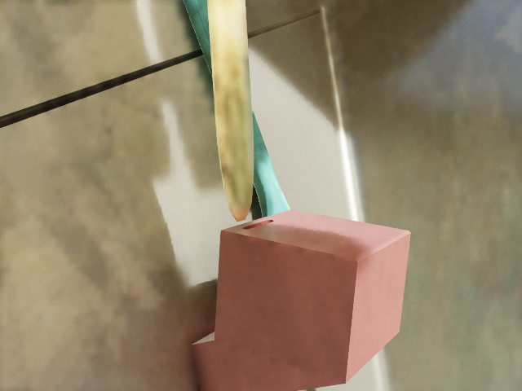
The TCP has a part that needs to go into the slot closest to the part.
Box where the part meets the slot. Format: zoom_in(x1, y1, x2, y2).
zoom_in(80, 10, 340, 270)
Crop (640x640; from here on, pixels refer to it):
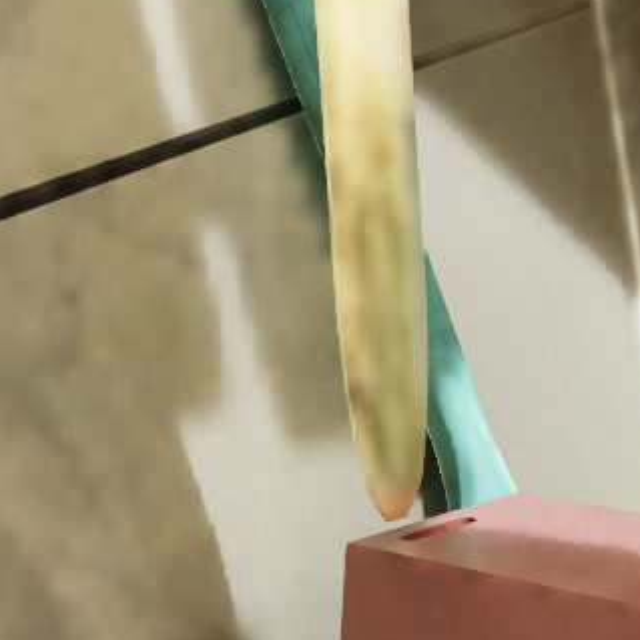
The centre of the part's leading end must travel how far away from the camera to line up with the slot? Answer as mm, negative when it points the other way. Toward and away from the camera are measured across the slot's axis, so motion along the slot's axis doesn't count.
6
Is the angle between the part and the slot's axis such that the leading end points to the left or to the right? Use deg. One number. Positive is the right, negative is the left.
6.8
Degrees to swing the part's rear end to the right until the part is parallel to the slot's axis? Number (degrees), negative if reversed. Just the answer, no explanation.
6.8
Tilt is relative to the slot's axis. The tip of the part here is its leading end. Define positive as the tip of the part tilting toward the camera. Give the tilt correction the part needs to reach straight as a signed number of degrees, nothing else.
-7.5
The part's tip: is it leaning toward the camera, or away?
toward
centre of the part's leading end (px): (396, 520)
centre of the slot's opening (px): (439, 528)
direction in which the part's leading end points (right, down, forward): [0.05, 1.00, 0.05]
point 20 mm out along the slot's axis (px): (450, 359)
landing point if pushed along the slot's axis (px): (395, 537)
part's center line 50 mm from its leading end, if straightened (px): (424, 66)
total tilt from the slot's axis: 10.1°
